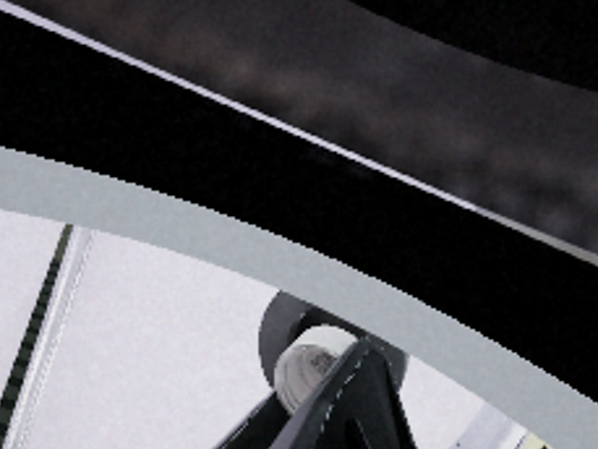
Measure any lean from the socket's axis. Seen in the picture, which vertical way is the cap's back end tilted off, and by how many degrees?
Down, 11.9°
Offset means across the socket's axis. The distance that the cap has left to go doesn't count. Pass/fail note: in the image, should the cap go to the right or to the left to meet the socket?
To the left
